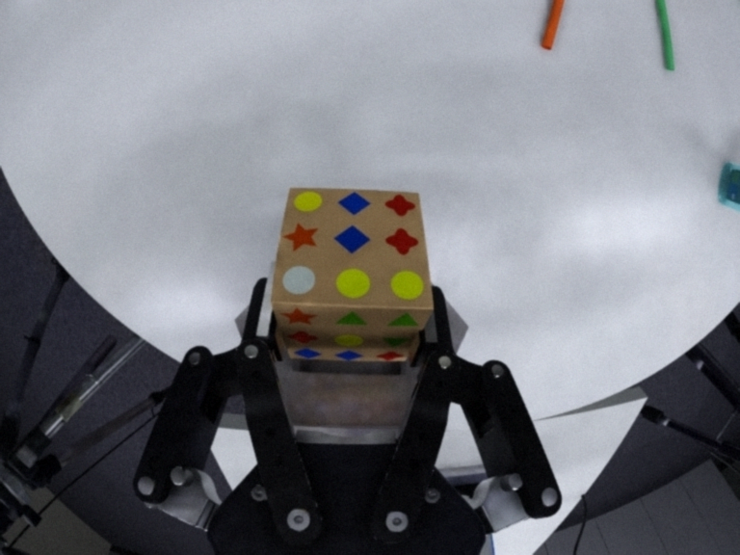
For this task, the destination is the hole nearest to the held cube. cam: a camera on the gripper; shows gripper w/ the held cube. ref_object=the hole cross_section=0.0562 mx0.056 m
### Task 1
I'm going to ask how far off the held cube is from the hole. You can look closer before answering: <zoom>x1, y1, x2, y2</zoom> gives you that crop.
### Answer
<zoom>180, 180, 480, 480</zoom>
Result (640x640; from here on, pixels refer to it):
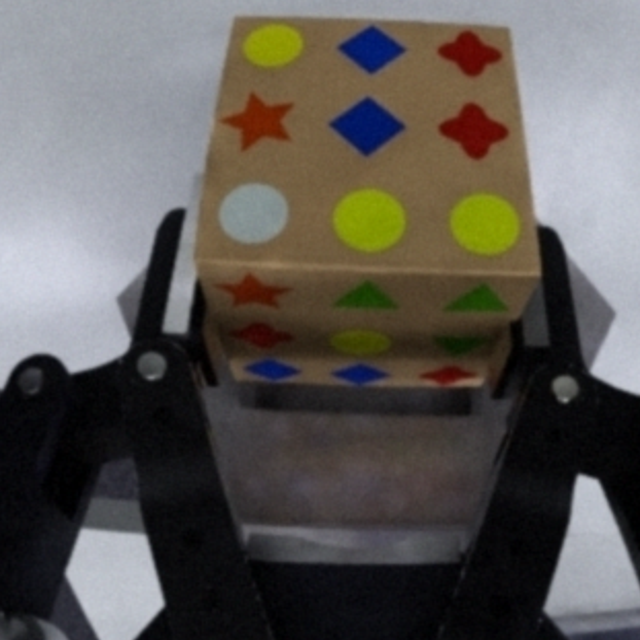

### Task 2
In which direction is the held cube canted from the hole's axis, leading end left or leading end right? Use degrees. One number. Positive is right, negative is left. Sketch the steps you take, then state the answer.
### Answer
Leading end at [363, 275]
50 mm back along its center line: [365, 143]
If it were straight, that would be at [364, 115]
The difference has a component of 1.4 px right
At about 5.71 px/mm, that's 1.4 / 5.71 = 0.2 mm
Its rear end leans asin(0.2 / 50) = 0° that way
Answer: 0

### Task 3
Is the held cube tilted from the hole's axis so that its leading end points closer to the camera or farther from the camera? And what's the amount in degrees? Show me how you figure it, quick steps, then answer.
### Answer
Leading end at [363, 275]
50 mm back along its center line: [365, 143]
If it were straight, that would be at [364, 115]
The difference has a component of 26.5 px closer to the camera
At about 3.97 px/mm, that's 26.5 / 3.97 = 6.7 mm
Its rear end leans asin(6.7 / 50) = 8° that way, so its leading end points farther from the camera
Answer: farther, 8°

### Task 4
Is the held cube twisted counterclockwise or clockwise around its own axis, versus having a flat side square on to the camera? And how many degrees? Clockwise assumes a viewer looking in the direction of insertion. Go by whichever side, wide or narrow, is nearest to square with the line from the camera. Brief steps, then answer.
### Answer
Across its leading end, its midline runs from [247, 272] to [480, 277]
Square to the camera, that would run from [246, 273] to [480, 276]
So it's rolled about 0°
Answer: 0°

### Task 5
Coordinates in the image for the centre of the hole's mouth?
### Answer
[365, 308]

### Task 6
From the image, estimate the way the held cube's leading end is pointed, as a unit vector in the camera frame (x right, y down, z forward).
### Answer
[-0.05, 0.53, 0.85]

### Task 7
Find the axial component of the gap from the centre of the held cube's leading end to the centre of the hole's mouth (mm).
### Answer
13.3 mm

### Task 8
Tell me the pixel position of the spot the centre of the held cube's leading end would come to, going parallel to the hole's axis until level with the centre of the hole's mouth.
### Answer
[363, 306]
